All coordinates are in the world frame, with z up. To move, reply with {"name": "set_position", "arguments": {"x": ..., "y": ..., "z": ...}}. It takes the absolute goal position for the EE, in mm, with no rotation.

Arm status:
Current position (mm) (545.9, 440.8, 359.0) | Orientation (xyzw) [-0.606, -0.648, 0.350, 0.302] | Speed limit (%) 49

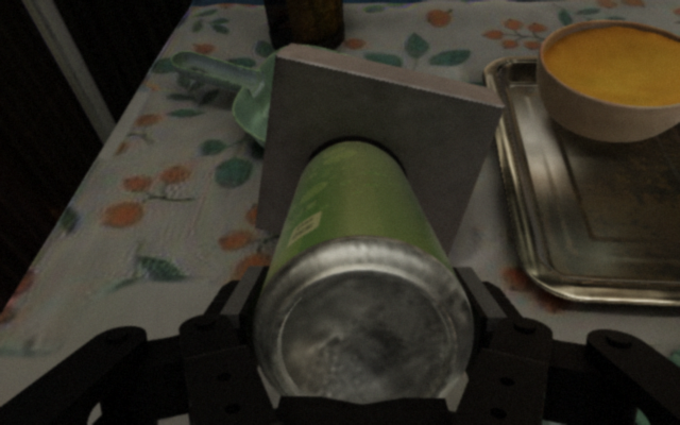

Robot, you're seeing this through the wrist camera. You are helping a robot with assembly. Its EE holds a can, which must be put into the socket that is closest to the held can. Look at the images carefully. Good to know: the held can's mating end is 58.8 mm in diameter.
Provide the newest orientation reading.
[-0.606, -0.648, 0.350, 0.302]
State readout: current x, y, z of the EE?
(545.9, 440.8, 359.0)
